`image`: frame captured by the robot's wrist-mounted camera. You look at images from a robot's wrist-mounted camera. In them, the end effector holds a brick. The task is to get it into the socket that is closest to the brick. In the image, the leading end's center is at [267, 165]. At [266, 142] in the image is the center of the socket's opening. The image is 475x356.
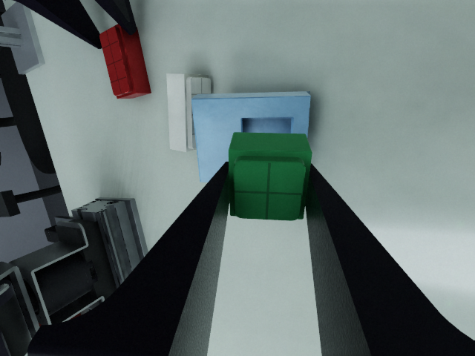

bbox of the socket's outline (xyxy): [240, 116, 293, 166]
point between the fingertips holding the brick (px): [267, 168]
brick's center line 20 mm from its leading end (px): [267, 187]
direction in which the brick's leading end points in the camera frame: [0.09, -0.48, 0.87]
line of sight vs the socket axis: 17.9 deg
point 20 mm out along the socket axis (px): [267, 152]
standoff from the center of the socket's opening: 63.3 mm
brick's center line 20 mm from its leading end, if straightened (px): [268, 184]
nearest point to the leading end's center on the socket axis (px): [269, 183]
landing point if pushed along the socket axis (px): [265, 129]

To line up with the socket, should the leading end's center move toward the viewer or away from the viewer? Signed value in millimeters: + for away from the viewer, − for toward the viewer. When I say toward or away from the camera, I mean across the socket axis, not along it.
+9.5

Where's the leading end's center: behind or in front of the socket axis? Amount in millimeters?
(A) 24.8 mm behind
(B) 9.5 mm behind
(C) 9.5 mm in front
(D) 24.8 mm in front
C

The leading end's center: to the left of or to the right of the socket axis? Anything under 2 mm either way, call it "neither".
neither

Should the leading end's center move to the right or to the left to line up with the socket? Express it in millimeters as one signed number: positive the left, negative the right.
-0.4

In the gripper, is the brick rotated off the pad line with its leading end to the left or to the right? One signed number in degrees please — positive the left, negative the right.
+0.1

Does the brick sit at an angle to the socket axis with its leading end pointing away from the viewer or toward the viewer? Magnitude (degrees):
toward, 3.8 deg
